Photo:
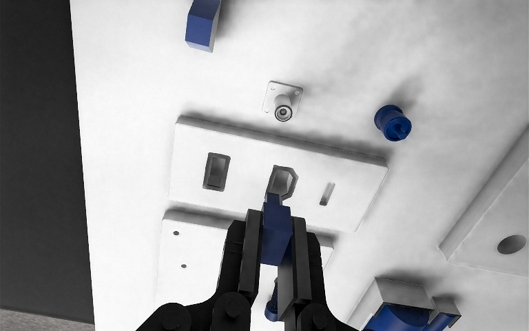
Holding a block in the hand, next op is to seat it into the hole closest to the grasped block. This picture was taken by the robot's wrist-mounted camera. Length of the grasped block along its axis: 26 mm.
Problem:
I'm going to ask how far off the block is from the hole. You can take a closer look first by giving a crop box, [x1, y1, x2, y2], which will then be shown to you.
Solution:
[200, 150, 330, 280]
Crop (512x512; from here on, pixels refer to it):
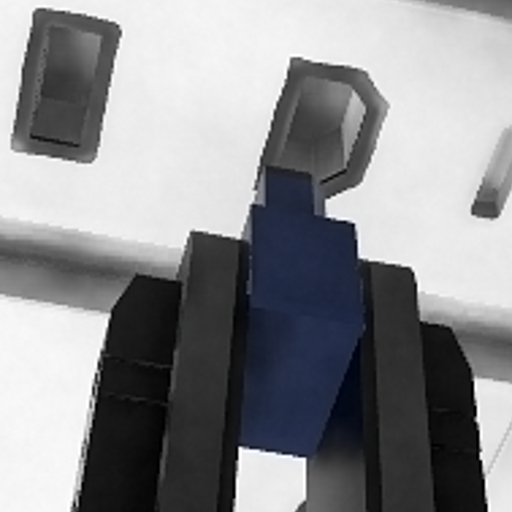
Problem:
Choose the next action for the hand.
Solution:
Move the block 6.2 mm to the right and 6.5 mm away from the viewer. Then push it straight in.
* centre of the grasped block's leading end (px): [280, 222]
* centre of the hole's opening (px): [322, 136]
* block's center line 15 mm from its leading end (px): [282, 309]
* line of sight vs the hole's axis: 36°
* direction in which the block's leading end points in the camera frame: [0.01, -0.55, 0.84]
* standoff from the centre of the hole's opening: 26.4 mm
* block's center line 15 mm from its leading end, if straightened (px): [283, 308]
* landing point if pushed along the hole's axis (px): [276, 100]
